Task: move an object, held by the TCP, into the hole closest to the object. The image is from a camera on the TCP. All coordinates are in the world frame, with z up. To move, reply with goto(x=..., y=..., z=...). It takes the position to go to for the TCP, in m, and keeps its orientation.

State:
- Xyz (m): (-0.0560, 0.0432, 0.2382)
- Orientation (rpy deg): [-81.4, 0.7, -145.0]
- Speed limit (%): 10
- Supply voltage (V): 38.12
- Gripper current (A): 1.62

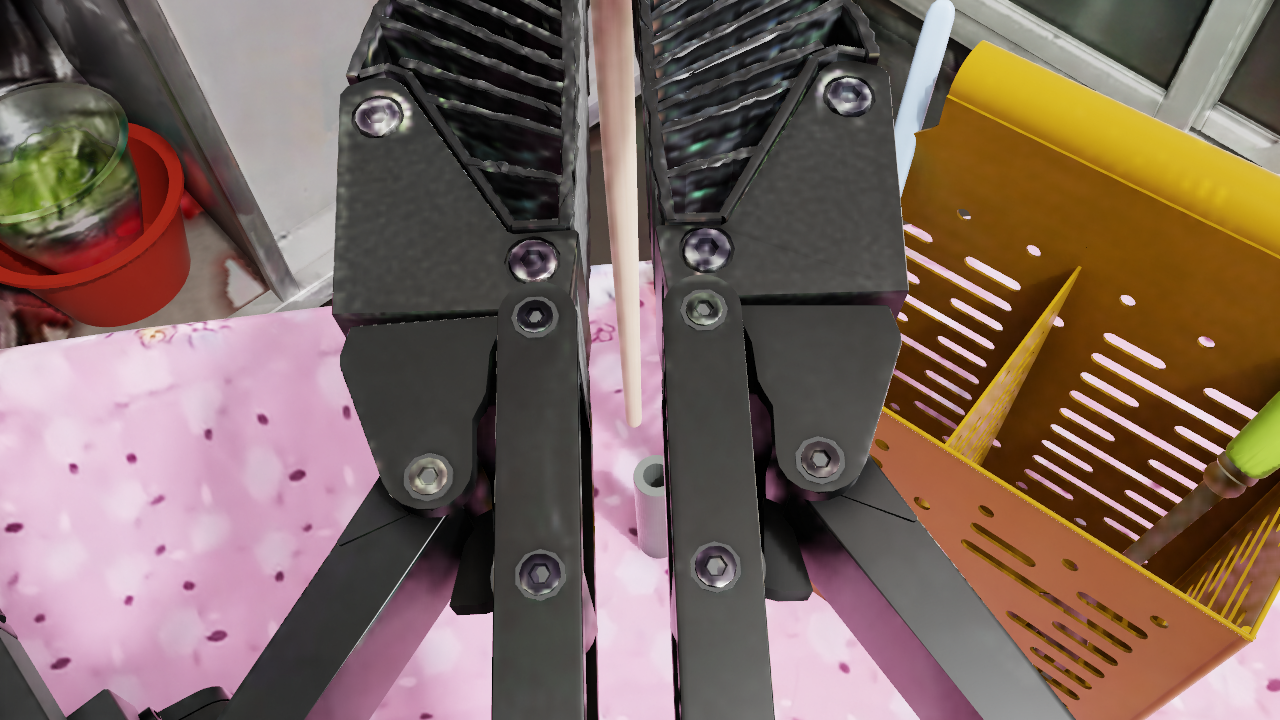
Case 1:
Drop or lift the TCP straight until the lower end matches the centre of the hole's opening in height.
goto(x=-0.0560, y=0.0432, z=0.1995)

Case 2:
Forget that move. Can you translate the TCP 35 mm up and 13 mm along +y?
goto(x=-0.0560, y=0.0562, z=0.2732)
